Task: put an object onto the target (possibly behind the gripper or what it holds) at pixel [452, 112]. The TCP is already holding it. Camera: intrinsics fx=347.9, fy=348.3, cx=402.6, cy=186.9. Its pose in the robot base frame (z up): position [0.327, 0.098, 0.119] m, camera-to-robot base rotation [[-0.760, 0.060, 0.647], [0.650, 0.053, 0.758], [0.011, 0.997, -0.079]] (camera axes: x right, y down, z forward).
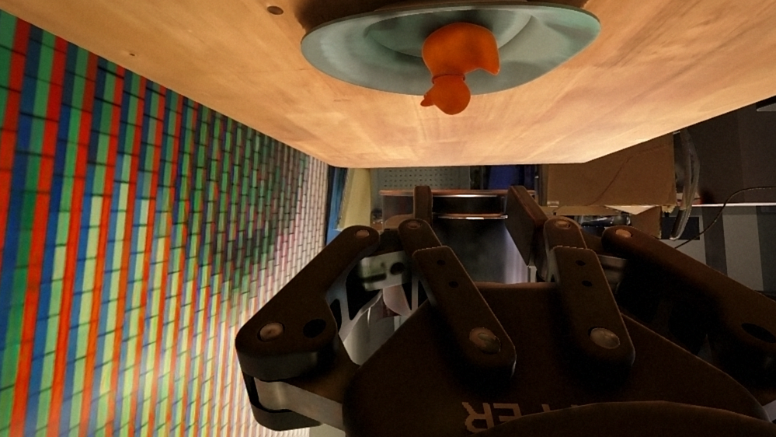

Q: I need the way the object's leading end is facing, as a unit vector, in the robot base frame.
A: [-0.06, -0.06, -1.00]

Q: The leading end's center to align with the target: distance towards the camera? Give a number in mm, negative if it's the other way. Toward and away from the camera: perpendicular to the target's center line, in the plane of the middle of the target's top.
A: 1.5

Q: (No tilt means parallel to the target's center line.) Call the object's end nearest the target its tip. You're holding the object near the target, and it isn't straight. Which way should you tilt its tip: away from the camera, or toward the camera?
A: away

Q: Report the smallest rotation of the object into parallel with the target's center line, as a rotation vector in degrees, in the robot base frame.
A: [3, -3, 0]

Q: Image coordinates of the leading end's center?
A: [454, 190]

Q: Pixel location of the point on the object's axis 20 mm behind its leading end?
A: [454, 222]

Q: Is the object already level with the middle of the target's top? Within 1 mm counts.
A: No

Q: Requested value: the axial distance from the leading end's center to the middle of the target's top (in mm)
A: 49.6

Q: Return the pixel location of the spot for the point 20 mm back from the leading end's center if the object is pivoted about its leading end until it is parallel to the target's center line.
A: [455, 222]

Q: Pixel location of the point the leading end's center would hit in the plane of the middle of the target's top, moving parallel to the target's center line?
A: [452, 113]

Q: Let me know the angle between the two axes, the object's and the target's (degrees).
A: 5
